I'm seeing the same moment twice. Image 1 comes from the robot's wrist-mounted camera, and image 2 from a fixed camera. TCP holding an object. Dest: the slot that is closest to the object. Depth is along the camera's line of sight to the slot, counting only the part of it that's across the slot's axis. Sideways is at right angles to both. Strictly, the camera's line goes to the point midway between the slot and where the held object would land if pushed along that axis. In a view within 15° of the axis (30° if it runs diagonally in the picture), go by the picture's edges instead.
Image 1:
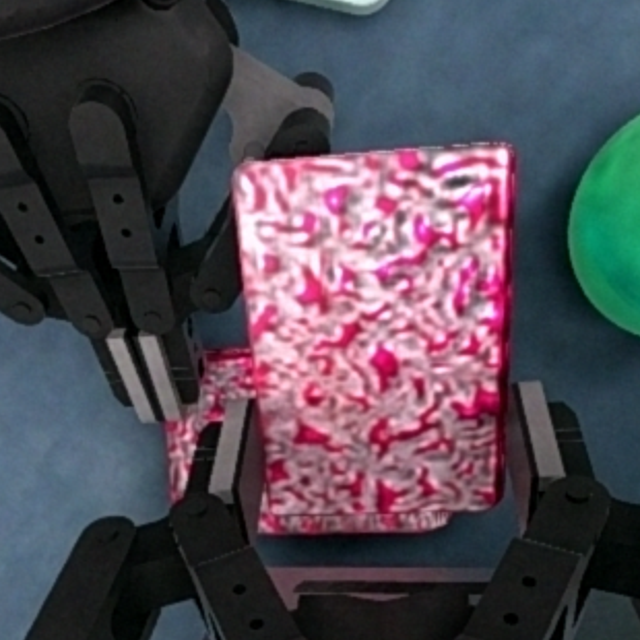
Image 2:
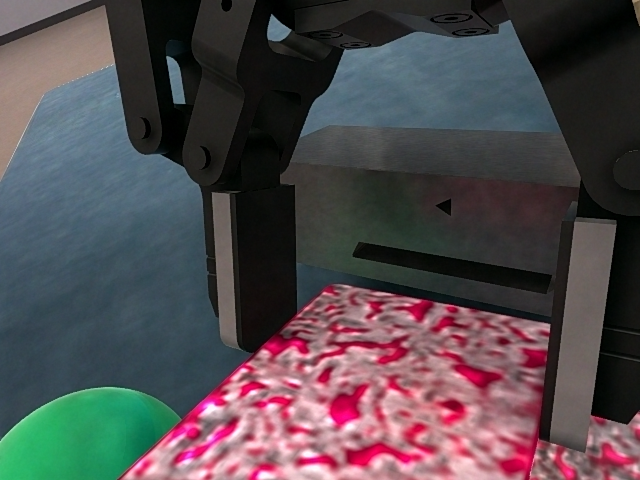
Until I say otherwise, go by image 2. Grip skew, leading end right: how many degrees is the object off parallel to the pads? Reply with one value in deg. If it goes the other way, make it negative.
1
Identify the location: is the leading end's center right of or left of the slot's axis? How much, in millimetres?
right, 2.9 mm
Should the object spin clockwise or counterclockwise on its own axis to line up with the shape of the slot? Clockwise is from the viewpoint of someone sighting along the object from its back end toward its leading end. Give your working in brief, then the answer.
Across its leading end, its midline runs from (330, 286) to (556, 330)
Matched to the slot, that would run from (330, 283) to (555, 334)
So it's rolled about 2° counterclockwise
Final answer: clockwise
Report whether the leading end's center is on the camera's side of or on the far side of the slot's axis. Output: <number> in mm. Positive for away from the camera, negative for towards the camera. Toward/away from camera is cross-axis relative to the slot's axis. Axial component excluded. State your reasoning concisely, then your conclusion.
Image 2: leading end at (429, 305), slot at (444, 265)
Image 1: leading end at (385, 512), slot at (404, 587)
Let g be the gap along the axis, d the offset away from image 2's camera, and s the offset to the right in image 2
s ≈ 2.9 mm
In image 2 it looks 10.5 mm out along the axis: 0.54 g + 0.84 d - 0.02 s = 10.5
In image 1 it looks 19.7 mm out along the axis: 0.82 g + 0.5 d + 0.28 s = 19.7
Solving: g = 25.3 mm, d = -3.7 mm
Final answer: -3.7
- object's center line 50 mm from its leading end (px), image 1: (378, 329)
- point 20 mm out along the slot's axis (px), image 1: (402, 526)
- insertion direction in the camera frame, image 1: [0.09, 0.87, 0.49]
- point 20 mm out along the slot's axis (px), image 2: (420, 298)
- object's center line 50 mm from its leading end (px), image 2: (331, 450)
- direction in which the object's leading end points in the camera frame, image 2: [0.52, -0.39, 0.76]
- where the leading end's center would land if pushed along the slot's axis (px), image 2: (458, 262)
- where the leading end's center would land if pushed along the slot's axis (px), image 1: (388, 591)
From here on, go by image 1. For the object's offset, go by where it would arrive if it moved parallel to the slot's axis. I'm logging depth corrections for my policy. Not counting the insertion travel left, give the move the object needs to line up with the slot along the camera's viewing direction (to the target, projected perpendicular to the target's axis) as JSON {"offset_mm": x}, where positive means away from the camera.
{"offset_mm": 1.7}
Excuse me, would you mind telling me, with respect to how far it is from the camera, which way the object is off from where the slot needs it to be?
Too near the camera
